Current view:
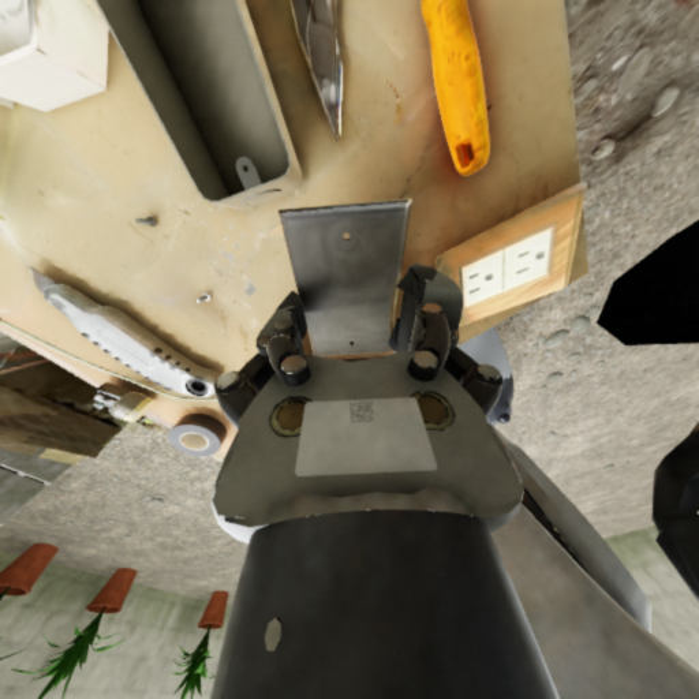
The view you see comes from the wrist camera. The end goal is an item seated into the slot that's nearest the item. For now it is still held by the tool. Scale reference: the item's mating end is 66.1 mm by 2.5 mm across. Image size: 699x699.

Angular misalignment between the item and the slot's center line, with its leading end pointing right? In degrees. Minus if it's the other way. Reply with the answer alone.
0

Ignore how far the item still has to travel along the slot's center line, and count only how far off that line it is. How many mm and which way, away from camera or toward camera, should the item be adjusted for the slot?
5.4 mm toward the camera.

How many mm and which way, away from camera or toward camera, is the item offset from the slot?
5.4 mm away from the camera.

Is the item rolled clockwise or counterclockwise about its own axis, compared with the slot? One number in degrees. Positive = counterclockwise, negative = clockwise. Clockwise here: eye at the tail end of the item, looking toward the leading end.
-1
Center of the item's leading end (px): (351, 354)
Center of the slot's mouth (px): (349, 362)
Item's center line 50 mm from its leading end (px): (350, 306)
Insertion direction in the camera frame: [0.04, 0.69, 0.73]
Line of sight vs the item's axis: 42°
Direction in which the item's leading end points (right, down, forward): [0.03, 0.69, 0.72]
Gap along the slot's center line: 3.8 mm
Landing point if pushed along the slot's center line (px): (352, 357)
